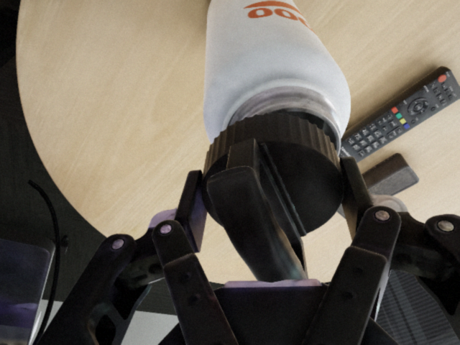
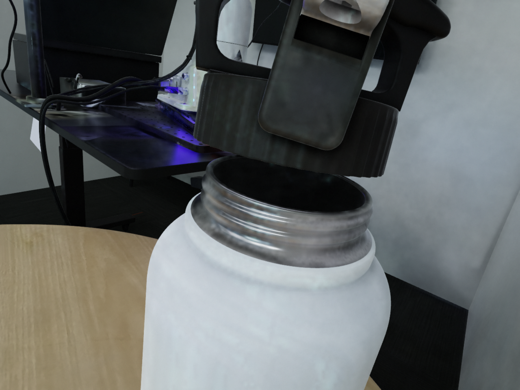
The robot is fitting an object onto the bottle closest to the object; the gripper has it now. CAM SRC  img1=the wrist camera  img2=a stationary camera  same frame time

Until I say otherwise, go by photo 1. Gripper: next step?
Swing the object's back end 6° right, pivoting on its leading end. Move the object 10.2 mm right and 1.2 mm toward the camera. Then slide it straight on.
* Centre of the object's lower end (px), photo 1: (269, 168)
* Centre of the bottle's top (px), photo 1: (286, 155)
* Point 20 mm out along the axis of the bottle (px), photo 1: (293, 180)
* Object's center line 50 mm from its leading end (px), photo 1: (273, 249)
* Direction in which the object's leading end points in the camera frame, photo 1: [0.06, -0.67, 0.74]
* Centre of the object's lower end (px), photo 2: (287, 153)
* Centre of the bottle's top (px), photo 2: (289, 177)
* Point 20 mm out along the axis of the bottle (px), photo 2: (301, 120)
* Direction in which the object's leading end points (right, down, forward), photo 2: [-0.18, 0.95, 0.25]
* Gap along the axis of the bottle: 6.3 mm
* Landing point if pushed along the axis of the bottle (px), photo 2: (283, 169)
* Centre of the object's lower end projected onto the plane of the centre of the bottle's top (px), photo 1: (268, 161)
